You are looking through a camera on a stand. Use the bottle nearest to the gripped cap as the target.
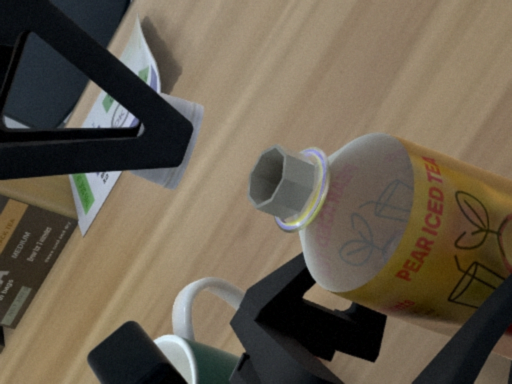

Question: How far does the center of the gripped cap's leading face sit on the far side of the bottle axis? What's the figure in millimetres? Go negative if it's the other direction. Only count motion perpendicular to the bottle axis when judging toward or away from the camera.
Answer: -0.3
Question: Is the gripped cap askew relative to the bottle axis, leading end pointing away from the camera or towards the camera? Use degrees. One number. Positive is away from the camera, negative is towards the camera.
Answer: -18
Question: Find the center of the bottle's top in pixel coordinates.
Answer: (266, 176)
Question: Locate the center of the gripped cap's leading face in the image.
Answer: (187, 148)
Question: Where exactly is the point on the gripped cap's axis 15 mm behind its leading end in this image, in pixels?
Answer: (145, 132)
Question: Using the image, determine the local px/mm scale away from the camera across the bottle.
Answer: 1.4
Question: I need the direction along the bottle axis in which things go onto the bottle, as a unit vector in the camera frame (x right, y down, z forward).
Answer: [0.81, 0.31, 0.50]
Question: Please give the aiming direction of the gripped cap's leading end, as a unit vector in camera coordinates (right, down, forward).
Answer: [0.92, 0.32, 0.20]
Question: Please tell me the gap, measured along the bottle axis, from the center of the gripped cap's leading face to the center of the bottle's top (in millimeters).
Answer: 32.2 mm
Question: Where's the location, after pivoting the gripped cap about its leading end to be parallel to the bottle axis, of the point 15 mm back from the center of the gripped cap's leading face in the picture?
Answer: (148, 132)
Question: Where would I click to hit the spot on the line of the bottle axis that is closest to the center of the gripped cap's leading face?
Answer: (188, 145)
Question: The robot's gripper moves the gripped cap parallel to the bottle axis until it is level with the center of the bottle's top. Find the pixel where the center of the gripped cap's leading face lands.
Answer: (265, 178)
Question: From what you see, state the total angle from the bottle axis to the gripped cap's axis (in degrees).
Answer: 18°
